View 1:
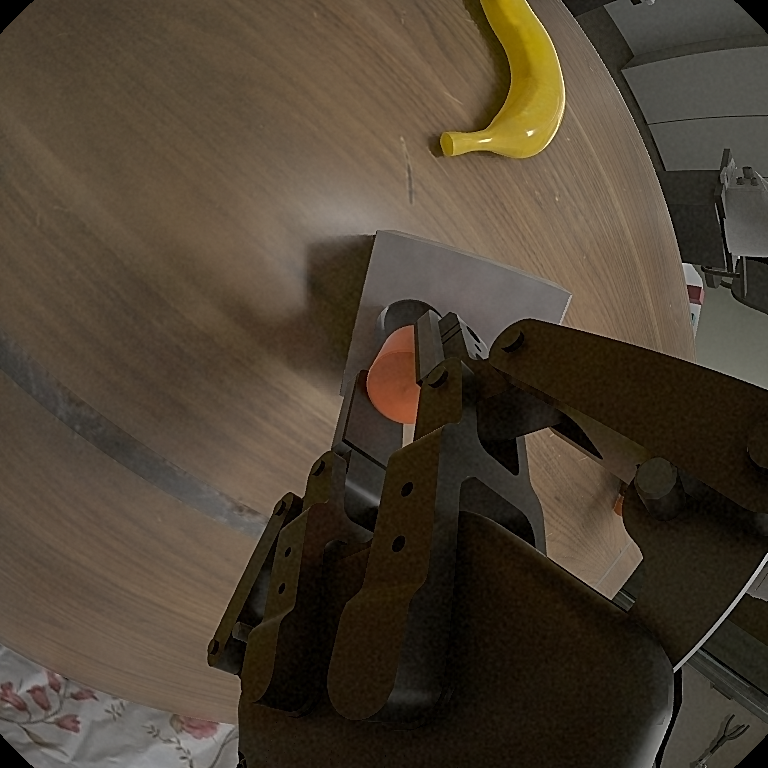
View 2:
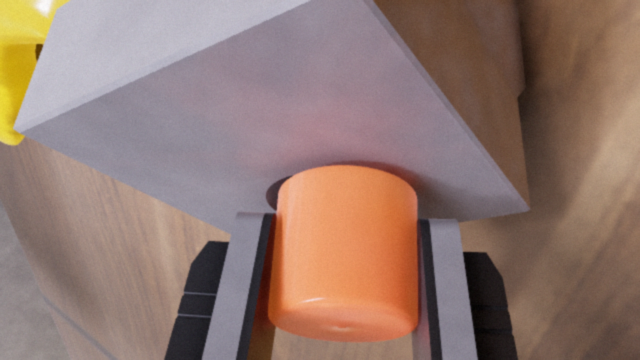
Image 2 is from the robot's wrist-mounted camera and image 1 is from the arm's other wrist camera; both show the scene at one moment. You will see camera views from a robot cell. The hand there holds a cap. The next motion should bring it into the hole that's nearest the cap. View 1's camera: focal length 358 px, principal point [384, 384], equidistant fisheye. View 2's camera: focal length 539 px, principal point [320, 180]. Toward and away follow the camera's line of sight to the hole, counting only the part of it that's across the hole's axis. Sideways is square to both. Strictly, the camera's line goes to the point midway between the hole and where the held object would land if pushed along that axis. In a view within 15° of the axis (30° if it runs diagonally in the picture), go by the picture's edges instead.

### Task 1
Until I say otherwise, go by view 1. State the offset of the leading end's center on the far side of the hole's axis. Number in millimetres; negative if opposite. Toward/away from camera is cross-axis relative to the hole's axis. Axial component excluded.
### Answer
6

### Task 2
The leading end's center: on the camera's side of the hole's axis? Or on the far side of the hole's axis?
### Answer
far side

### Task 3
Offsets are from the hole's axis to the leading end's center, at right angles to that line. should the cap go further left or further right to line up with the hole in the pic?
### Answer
further left

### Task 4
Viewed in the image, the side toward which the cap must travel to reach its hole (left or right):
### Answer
Left

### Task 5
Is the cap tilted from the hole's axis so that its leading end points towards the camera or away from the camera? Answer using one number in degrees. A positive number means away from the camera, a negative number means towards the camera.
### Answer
-1.2

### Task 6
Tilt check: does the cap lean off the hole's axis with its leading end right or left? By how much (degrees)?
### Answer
left, 2.7 deg

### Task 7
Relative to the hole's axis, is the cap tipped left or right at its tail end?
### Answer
right
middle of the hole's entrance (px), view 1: [410, 336]
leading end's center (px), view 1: [417, 359]
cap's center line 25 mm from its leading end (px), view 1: [406, 390]
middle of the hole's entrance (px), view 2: [332, 202]
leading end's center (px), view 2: [347, 200]
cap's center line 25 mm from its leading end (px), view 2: [341, 327]
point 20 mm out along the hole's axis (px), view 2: [326, 295]
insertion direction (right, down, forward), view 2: [0.06, -0.90, 0.44]
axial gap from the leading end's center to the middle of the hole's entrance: 3 mm
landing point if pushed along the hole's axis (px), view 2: [347, 186]
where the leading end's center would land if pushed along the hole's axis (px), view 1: [418, 357]
